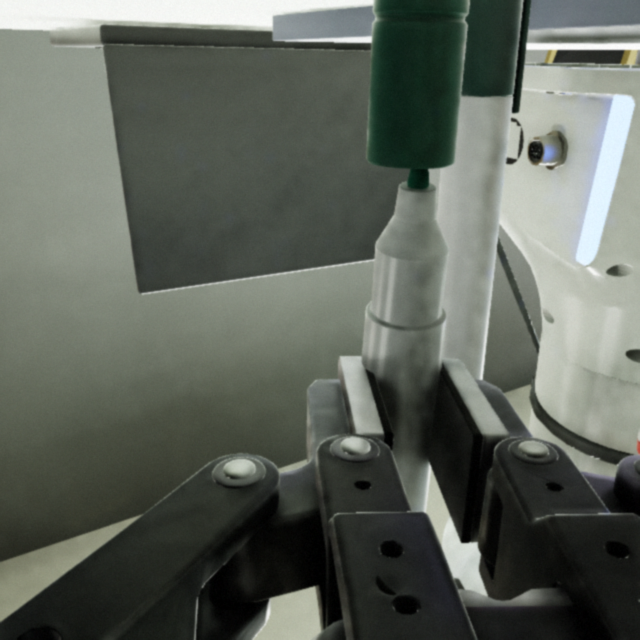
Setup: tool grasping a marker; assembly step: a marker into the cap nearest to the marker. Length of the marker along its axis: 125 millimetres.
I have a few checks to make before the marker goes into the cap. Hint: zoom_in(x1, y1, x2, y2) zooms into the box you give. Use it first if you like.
zoom_in(350, 140, 520, 310)
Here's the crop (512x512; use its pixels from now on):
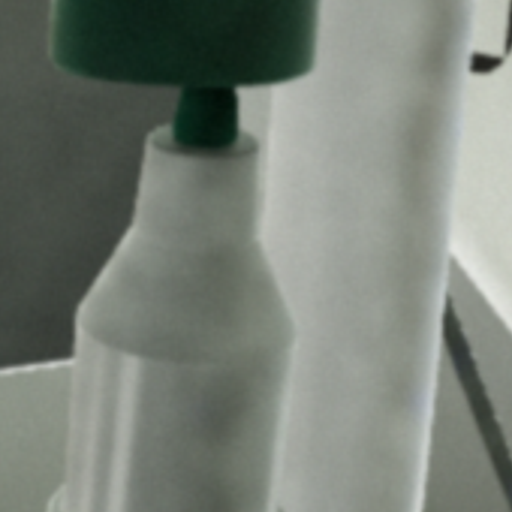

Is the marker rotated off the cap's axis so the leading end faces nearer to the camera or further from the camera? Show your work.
Leading end at [210, 74]
20 mm back along its center line: [183, 377]
If it were straight, that would be at [193, 390]
The difference has a component of 10.6 px further from the camera
At about 4.36 px/mm, that's 10.6 / 4.36 = 2.4 mm
Its back end leans asin(2.4 / 20) = 7° that way, so its leading end points nearer to the camera
Answer: Nearer

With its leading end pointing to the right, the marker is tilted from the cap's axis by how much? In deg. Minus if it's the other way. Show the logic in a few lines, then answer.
Leading end at [210, 74]
20 mm back along its center line: [183, 377]
If it were straight, that would be at [193, 390]
The difference has a component of 10.1 px to the left
At about 15.62 px/mm, that's 10.1 / 15.62 = 0.6 mm
Its back end leans asin(0.6 / 20) = 2° that way, so its leading end points to the right
Answer: +2

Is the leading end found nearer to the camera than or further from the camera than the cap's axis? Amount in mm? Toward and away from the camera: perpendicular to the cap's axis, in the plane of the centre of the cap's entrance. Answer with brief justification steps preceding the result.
Leading end at [210, 74], cap at [180, 66]
Gap along the axis ≈ 0.5 mm
Pushed straight in, it lands at [210, 66]
Its miss has a component of 0.7 px further from the camera
Scale that way ≈ 2.37 px/mm
Offset = 0.7 / 2.37 = 0.3 mm
Answer: Further, 0.3 mm

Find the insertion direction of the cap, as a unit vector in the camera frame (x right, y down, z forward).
[0.01, -0.94, -0.35]

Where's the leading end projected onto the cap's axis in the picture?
[180, 74]
